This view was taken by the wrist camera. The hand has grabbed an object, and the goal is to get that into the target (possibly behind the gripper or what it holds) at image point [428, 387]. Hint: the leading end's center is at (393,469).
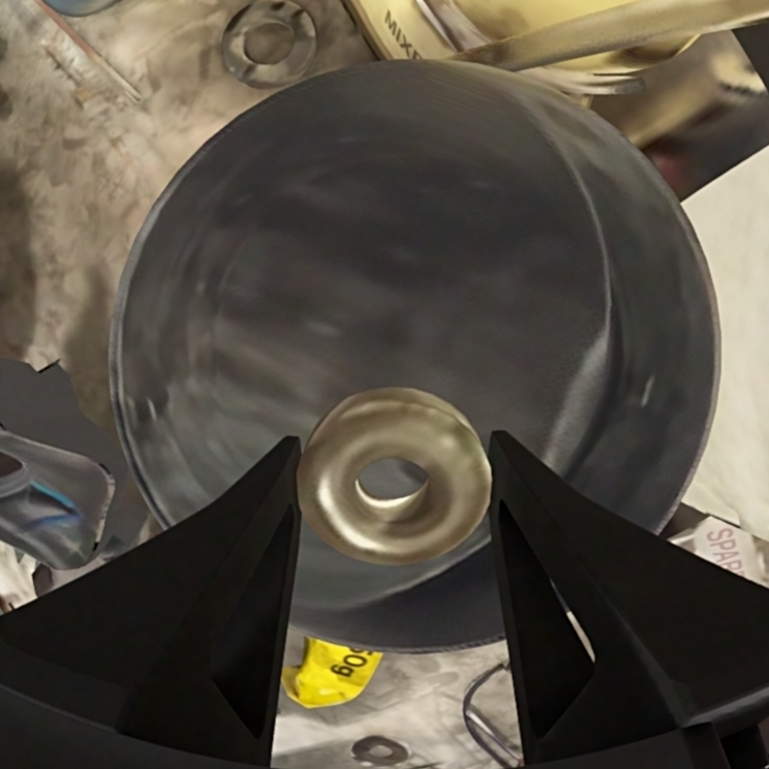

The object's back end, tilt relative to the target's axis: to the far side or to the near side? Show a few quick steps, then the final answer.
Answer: Leading end at (393,469)
10 mm back along its center line: (393,491)
If it were straight, that would be at (394,486)
The difference has a component of 5.4 px to the far side
At about 4.35 px/mm, that's 5.4 / 4.35 = 1.2 mm
Its back end leans asin(1.2 / 10) = 7° that way, so its leading end points to the near side
So: far side
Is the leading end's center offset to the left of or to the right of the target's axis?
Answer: left
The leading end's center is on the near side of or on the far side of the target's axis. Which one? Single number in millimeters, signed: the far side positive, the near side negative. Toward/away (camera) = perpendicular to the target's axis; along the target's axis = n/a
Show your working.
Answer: Leading end at (393,469), target at (428,387)
Gap along the axis ≈ 6.2 mm
Pushed straight in, it lands at (393,460)
Its miss has a component of 65.1 px to the far side
Scale that way ≈ 4.07 px/mm
Offset = 65.1 / 4.07 = 16.0 mm
So: 16.0
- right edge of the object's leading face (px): (483,453)
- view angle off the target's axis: 13°
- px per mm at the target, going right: 4.4
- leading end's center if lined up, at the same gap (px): (430,393)
